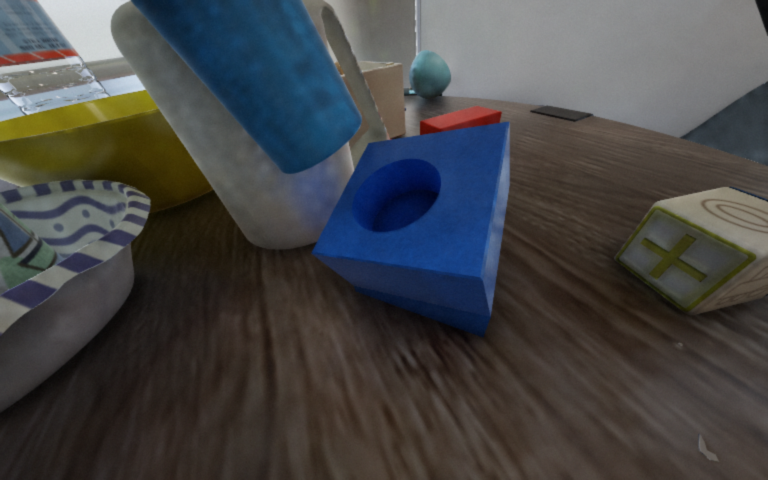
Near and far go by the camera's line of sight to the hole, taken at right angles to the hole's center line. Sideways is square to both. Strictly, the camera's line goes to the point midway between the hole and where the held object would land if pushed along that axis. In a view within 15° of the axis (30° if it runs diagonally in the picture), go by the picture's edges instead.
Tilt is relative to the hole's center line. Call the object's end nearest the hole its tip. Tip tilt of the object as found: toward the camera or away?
As found, the tip is tilted 8° toward the camera.
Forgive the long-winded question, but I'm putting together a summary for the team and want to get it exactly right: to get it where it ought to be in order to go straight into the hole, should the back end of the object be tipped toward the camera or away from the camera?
Toward
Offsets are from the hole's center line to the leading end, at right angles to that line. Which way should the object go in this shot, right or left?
It should go right.
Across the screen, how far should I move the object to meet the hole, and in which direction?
11 mm to the right
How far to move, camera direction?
11 mm toward the camera.
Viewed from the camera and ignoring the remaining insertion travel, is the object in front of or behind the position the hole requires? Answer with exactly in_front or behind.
behind
